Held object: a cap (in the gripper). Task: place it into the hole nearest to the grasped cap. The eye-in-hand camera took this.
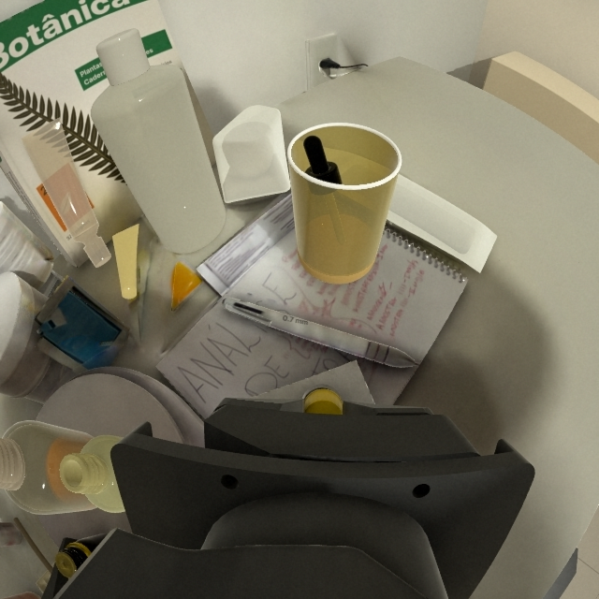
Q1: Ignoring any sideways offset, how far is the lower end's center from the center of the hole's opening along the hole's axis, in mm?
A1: Hard to tell when looking along the axis: roughly 0 to 19 mm. A side view would help.
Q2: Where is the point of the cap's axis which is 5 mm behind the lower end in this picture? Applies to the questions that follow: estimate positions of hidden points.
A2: [322, 410]
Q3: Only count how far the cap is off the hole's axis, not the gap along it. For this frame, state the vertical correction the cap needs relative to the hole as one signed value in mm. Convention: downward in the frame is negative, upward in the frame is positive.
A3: +3.6 mm
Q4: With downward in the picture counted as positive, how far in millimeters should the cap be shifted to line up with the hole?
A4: -3.6 mm
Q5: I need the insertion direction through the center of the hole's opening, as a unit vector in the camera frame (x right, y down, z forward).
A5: [0.05, 0.46, 0.89]
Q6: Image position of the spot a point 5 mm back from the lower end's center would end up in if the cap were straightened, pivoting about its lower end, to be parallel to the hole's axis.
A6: [323, 406]
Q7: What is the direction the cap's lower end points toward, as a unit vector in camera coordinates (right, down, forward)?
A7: [0.07, 0.05, 1.00]
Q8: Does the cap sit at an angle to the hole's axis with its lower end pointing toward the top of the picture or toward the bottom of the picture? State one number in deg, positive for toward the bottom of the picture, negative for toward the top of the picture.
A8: -24
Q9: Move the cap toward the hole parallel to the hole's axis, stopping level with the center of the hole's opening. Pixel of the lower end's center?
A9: [322, 409]
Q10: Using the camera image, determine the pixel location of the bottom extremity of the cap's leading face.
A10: [323, 426]
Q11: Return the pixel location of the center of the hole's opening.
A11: [321, 403]
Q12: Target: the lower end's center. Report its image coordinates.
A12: [322, 407]
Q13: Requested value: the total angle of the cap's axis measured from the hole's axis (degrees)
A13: 24
